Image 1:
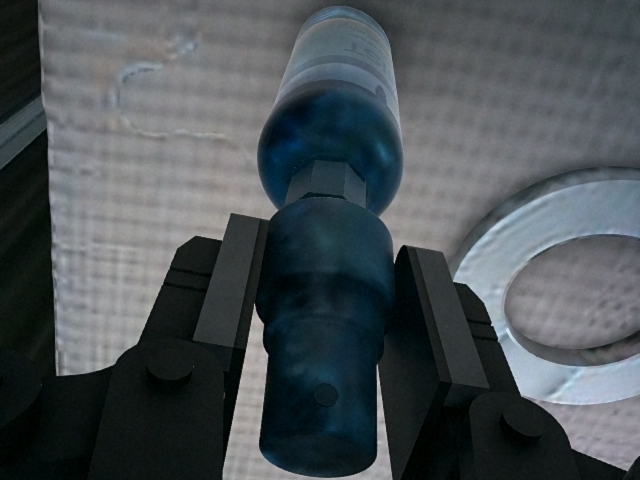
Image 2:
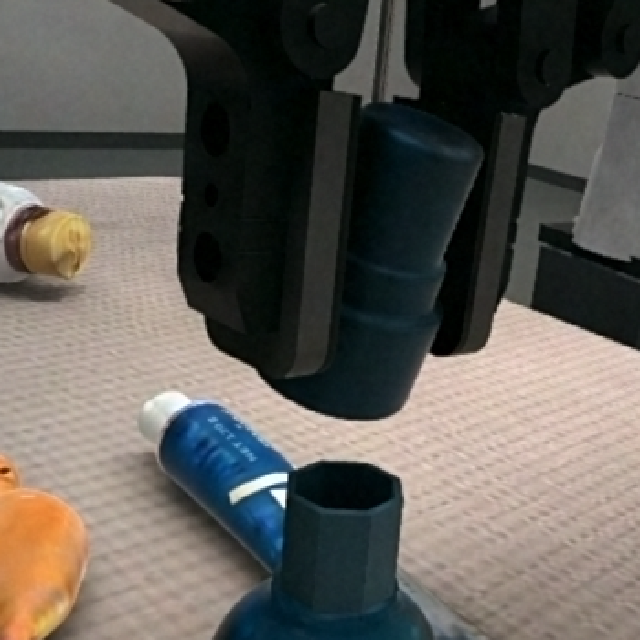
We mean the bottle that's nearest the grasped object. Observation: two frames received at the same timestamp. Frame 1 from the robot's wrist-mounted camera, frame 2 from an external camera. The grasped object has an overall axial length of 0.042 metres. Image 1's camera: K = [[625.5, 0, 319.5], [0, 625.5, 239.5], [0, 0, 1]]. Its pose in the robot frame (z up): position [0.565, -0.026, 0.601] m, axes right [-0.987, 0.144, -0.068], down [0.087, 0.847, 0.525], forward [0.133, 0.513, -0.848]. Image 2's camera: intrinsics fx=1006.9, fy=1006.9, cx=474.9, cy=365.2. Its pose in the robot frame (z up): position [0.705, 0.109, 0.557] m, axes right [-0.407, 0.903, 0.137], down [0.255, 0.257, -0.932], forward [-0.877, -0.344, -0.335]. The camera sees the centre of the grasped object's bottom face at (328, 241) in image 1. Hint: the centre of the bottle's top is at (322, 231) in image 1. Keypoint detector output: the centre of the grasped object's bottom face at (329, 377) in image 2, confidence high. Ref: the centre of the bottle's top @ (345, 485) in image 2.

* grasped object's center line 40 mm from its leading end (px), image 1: (311, 442)
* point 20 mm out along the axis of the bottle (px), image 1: (315, 285)
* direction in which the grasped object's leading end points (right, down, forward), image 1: [0.07, -0.73, 0.68]
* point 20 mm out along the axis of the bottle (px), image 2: (358, 364)
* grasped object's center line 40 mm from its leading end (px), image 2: (413, 136)
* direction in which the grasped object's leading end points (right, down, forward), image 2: [-0.35, 0.82, 0.45]
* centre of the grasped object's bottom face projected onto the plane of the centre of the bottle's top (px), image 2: (321, 466)
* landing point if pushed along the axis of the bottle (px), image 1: (332, 203)

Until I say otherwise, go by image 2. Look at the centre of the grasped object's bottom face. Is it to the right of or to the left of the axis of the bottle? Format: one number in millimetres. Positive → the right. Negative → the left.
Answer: -4.1

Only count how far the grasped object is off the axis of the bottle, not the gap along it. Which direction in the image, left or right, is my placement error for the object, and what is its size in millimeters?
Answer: Left, 4.1 mm

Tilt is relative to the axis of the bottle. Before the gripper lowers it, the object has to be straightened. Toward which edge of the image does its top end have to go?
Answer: Left

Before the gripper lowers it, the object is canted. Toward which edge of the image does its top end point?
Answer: Right

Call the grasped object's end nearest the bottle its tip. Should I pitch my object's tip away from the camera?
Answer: No.

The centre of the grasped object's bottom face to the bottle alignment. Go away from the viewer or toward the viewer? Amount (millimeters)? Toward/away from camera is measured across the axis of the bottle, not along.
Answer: toward, 6.0 mm

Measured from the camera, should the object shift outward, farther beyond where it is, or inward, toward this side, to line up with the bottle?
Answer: Inward
